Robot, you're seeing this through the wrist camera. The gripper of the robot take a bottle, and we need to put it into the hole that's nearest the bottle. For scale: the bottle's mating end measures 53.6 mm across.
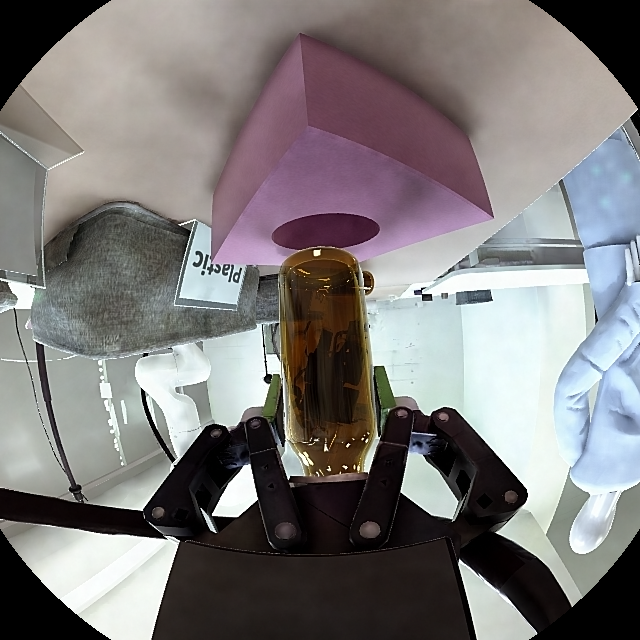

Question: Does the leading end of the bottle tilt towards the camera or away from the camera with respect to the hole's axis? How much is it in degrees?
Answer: Away, 15°

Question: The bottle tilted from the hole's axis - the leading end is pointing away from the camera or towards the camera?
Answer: Away

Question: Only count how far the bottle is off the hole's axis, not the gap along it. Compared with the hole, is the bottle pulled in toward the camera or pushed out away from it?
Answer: Pushed out

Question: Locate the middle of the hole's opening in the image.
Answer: (325, 235)

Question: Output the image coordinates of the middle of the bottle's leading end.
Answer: (319, 264)

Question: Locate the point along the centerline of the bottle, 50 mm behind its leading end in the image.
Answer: (325, 340)

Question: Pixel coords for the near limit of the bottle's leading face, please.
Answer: (317, 244)

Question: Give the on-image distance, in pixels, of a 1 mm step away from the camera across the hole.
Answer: 0.6

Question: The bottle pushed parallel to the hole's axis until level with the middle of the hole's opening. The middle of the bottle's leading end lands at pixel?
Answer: (318, 251)
